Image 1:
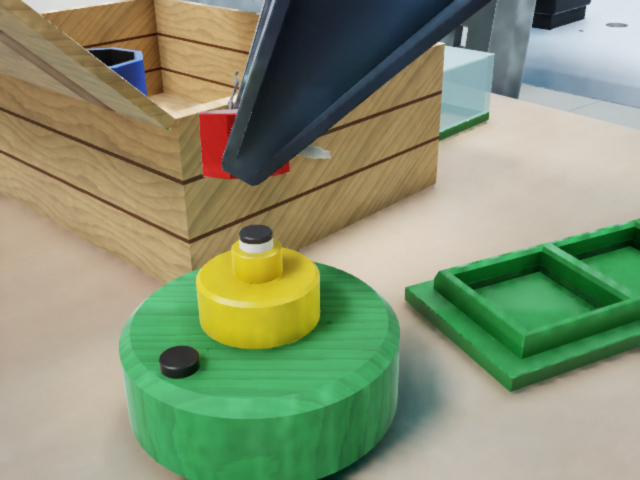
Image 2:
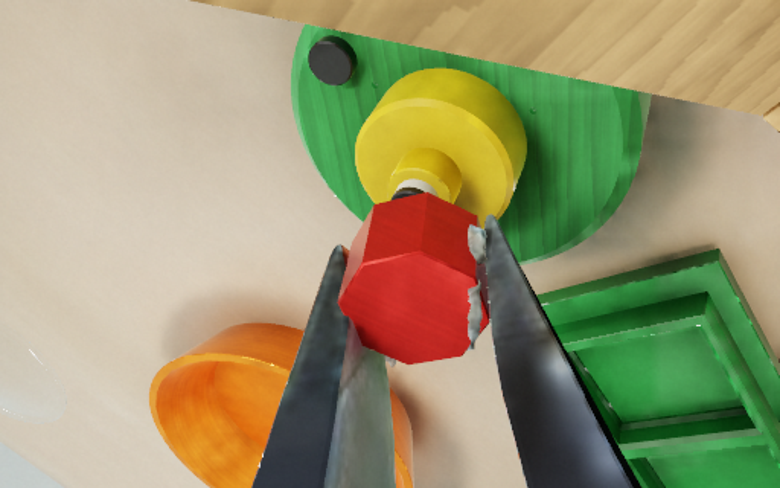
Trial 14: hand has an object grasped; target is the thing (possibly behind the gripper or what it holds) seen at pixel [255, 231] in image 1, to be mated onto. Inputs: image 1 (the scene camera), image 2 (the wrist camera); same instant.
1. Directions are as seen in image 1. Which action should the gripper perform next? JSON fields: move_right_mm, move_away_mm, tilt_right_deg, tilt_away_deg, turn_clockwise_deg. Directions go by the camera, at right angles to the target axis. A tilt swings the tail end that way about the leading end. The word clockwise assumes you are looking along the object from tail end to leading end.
{"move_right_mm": 1.6, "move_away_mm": -6.4, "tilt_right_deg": 0, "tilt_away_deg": -14, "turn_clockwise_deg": 0}
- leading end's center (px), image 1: (245, 173)
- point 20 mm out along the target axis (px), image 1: (251, 150)
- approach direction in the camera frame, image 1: [0.01, 0.89, 0.45]
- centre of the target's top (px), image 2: (410, 211)
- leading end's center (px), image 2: (421, 248)
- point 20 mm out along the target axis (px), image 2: (369, 288)
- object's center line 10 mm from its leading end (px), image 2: (416, 290)
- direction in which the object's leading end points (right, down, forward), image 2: [0.11, -0.61, 0.79]
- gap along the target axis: 12.1 mm
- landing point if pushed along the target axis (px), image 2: (443, 202)
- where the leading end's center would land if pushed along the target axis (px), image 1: (248, 220)
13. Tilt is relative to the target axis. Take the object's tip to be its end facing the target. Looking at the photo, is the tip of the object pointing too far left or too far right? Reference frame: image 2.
It's pointing too far left.
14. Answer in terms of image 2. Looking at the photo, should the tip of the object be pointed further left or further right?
It should be pointed further right.
